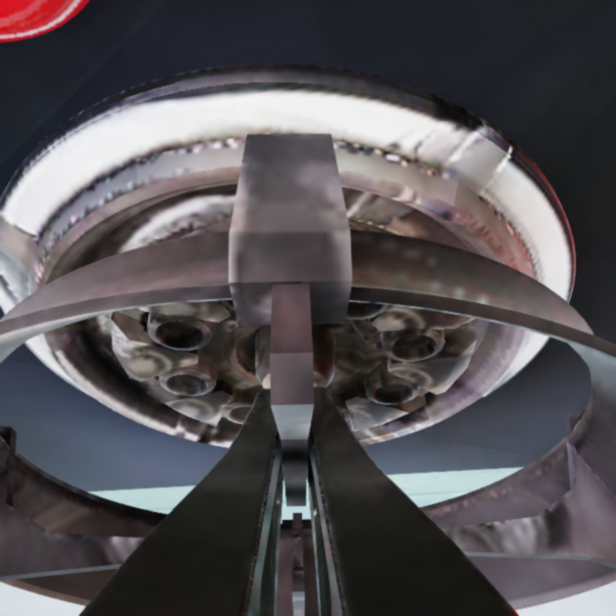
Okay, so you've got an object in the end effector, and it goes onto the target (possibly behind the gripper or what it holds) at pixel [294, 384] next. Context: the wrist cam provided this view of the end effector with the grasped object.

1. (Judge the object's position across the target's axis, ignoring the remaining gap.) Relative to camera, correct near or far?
Far

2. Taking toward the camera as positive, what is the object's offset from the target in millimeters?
7 mm

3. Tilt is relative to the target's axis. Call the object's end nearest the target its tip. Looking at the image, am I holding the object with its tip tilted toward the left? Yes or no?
Yes

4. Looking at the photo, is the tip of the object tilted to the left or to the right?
To the left.
